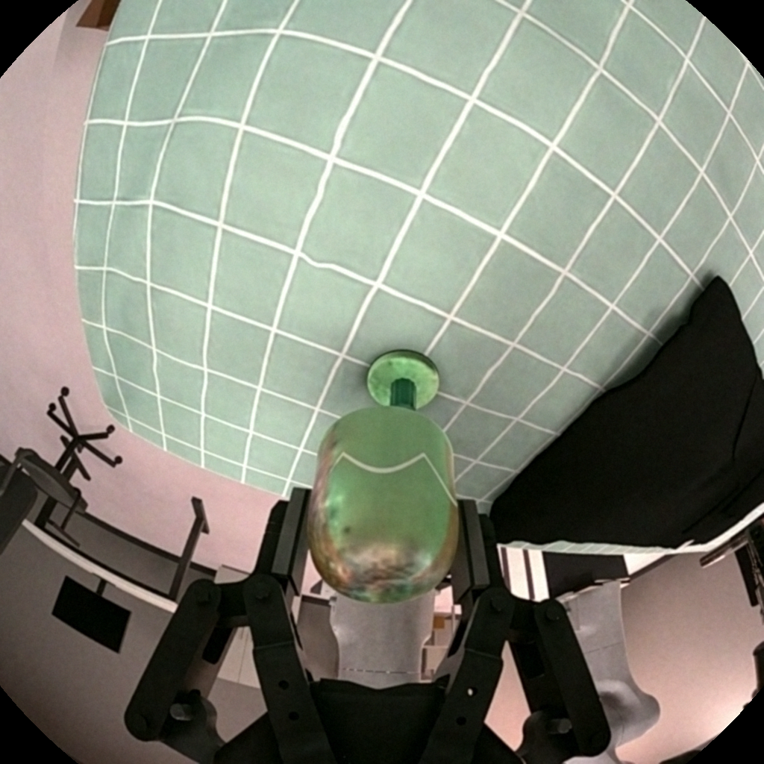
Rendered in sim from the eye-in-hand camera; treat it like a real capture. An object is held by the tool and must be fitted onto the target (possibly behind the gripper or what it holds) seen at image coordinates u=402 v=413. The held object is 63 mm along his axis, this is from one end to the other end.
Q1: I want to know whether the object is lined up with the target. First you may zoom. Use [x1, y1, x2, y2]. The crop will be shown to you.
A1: [280, 350, 500, 570]
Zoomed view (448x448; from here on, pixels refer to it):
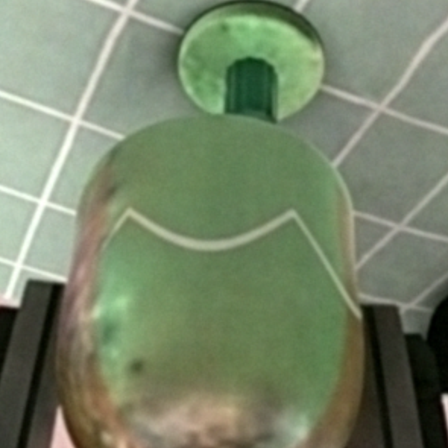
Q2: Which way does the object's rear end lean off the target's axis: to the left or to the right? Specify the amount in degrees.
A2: right, 2°
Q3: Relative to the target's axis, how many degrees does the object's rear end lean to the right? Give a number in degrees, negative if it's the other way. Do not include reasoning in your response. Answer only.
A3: 2
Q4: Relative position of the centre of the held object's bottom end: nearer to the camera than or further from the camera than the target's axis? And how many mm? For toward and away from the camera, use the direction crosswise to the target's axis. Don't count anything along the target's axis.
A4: further, 4.3 mm
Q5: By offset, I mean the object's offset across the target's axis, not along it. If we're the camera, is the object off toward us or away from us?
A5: away from us
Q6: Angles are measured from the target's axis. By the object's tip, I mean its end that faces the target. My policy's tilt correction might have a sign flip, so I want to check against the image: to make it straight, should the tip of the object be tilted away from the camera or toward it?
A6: The tip should be tilted toward the camera.
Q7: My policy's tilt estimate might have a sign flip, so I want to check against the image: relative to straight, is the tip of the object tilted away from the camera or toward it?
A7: The tip is tilted away from the camera.
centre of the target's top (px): (249, 128)
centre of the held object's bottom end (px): (214, 229)
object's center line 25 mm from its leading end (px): (211, 313)
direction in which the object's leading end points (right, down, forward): [0.02, -0.45, 0.89]
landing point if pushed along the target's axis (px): (220, 139)
